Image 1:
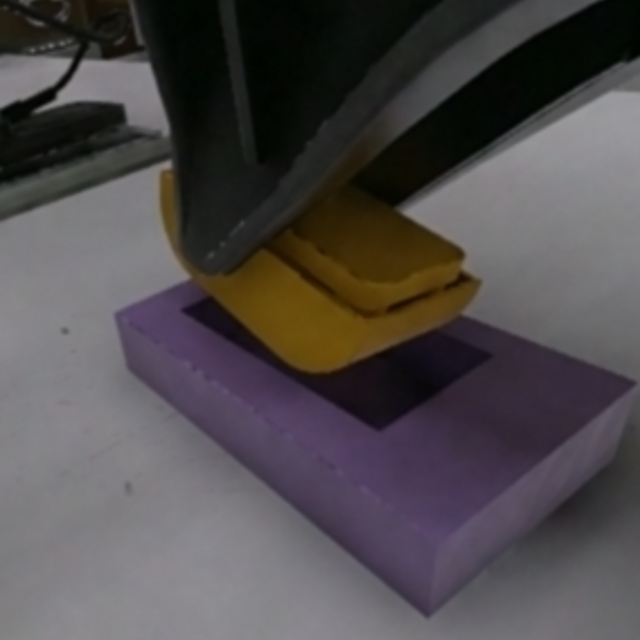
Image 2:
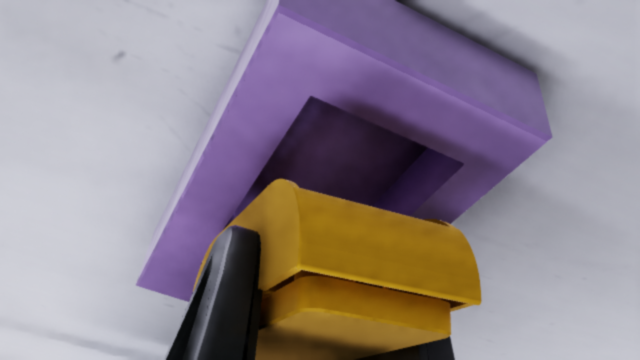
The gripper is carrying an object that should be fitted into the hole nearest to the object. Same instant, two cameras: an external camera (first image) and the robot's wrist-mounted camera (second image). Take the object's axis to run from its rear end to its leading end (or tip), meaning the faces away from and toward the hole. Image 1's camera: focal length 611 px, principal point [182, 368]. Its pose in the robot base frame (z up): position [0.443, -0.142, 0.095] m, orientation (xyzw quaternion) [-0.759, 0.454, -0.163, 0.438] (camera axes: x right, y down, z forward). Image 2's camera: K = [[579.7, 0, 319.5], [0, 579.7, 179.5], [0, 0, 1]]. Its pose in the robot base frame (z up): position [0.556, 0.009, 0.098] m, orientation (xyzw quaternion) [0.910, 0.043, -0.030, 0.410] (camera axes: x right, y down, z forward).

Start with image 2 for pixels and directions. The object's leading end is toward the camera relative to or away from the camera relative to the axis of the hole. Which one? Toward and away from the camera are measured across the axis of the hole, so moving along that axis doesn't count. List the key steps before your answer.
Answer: Image 2: leading end at [312, 229], hole at [314, 221]
Image 1: leading end at [287, 296], hole at [317, 329]
Let g be the gap along the axis, d the offset away from image 2's camera, and s the offset to the right in image 2
s ≈ -0.1 mm
In image 2 it looks 1.7 mm out along the axis: 0.8 g + 0.61 d = 1.7
In image 1 it looks -6.4 mm across the axis (right is positive): 0.91 d + 0.42 s = -6.4
Solving: g = 7.5 mm, d = -7.0 mm
Answer: toward
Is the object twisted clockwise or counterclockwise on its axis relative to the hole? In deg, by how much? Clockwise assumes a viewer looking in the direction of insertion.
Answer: 1° clockwise
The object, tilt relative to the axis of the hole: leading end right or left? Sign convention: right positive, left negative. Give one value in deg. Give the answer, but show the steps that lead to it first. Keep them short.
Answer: Leading end at [312, 229]
20 mm back along its center line: [305, 327]
If it were straight, that would be at [302, 316]
The difference has a component of 4.9 px right
At about 5.33 px/mm, that's 4.9 / 5.33 = 0.9 mm
Its rear end leans asin(0.9 / 20) = 3° that way, so its leading end points left
Answer: -3
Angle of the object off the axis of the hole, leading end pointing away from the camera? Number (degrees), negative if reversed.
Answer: -16
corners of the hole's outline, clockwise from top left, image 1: [178, 310], [278, 264], [495, 355], [378, 432]
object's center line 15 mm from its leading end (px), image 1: [302, 237]
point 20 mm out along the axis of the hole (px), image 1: [315, 248]
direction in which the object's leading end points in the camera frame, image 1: [-0.10, 0.75, 0.66]
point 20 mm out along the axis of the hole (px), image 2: [304, 300]
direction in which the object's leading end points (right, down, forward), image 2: [0.06, -0.90, 0.43]
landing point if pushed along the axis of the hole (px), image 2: [316, 201]
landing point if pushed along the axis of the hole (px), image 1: [289, 324]
